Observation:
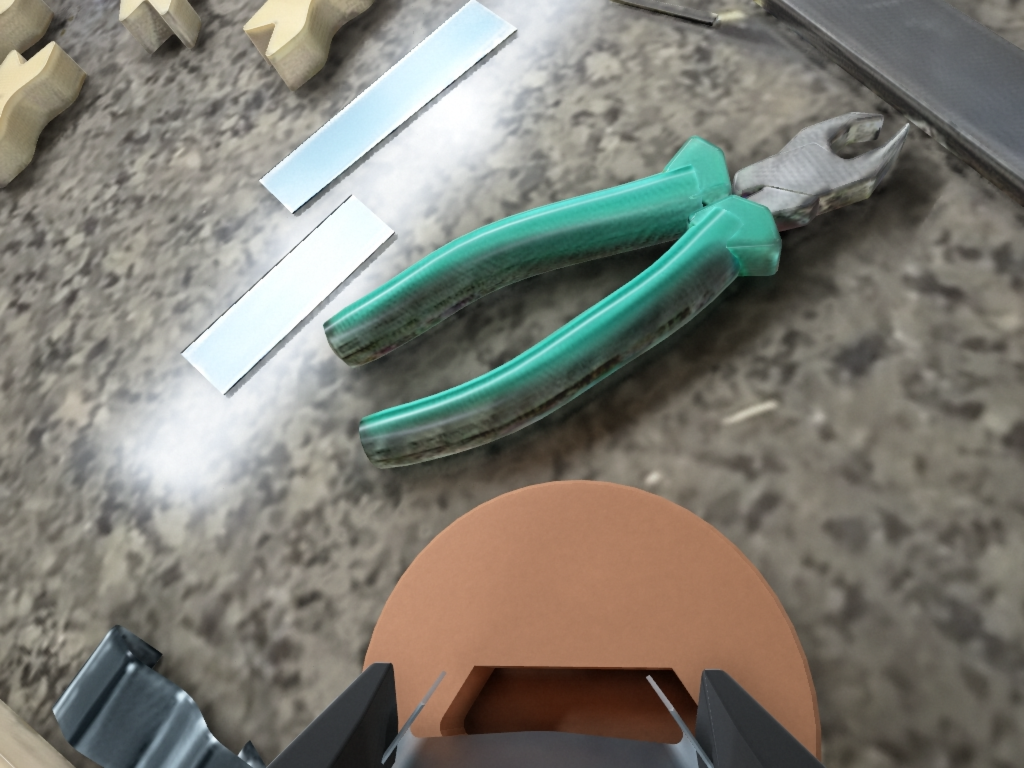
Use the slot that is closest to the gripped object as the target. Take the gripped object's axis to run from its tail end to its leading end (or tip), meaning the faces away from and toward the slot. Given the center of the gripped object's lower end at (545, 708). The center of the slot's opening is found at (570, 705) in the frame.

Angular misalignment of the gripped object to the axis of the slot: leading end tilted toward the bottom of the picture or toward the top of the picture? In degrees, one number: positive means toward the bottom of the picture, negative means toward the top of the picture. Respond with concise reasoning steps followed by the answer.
Leading end at (545, 708)
20 mm back along its center line: (546, 743)
If it were straight, that would be at (516, 711)
The difference has a component of 32.0 px toward the bottom of the picture
At about 7.9 px/mm, that's 32.0 / 7.9 = 4.1 mm
Its tail end leans asin(4.1 / 20) = 12° that way, so its leading end points toward the top of the picture
Answer: -12
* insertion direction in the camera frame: [0.24, 0.38, 0.89]
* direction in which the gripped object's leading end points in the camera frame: [0.04, 0.20, 0.98]
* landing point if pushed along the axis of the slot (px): (554, 708)
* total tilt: 16°
